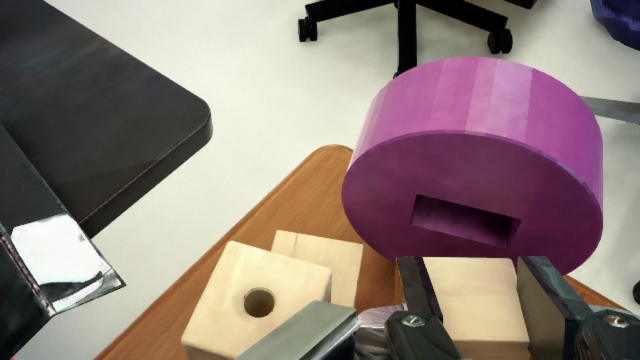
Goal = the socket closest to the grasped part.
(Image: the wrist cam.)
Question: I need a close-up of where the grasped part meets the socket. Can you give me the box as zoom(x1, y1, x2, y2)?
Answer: zoom(330, 70, 620, 360)
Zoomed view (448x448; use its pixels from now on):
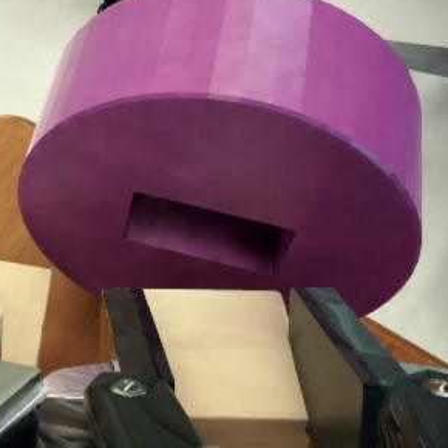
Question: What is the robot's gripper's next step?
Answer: Swing the grasped part's back end 15.2 degrees left and 9.1 degrees away from the camera, pivoting on its leading end. Roll it 3.9 degrees clockwise, as seen from its back end. Move the grasped part 1 mm left and 8 mm toward the camera. Then slide it straight in.
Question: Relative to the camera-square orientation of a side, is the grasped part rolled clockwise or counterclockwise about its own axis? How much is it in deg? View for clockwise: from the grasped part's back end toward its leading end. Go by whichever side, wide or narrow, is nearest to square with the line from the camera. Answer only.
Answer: Clockwise, 14.3 degrees
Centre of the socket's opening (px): (205, 234)
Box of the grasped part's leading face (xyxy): [118, 286, 281, 337]
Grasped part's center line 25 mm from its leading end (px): (217, 422)
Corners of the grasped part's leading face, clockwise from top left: (124, 286), (281, 288), (266, 337), (118, 335)
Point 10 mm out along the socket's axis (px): (198, 275)
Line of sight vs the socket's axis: 53.5 degrees
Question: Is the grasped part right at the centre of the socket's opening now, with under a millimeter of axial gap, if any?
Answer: No
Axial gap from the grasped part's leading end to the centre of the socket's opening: 13 mm
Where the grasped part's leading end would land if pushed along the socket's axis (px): (206, 257)
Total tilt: 17.7 degrees
